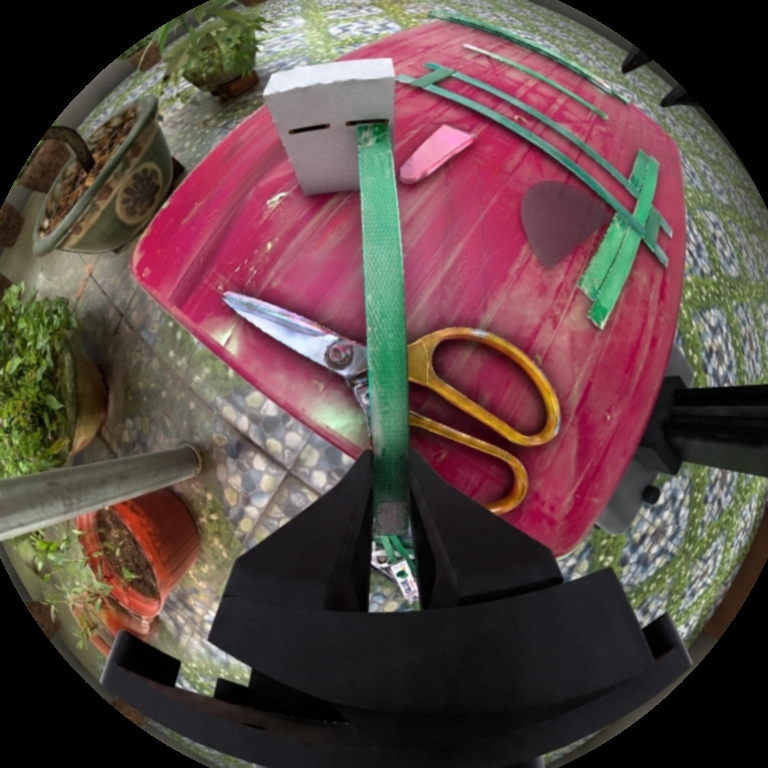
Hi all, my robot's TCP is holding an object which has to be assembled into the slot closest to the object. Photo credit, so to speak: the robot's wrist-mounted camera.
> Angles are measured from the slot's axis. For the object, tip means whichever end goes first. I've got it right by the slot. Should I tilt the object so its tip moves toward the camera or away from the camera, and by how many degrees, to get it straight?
Tip away from the camera, 7°

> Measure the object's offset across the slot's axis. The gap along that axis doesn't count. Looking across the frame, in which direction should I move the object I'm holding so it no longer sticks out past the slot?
To the left.

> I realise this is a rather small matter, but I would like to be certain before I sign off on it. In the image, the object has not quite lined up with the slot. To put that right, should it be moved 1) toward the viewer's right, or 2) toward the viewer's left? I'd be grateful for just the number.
2
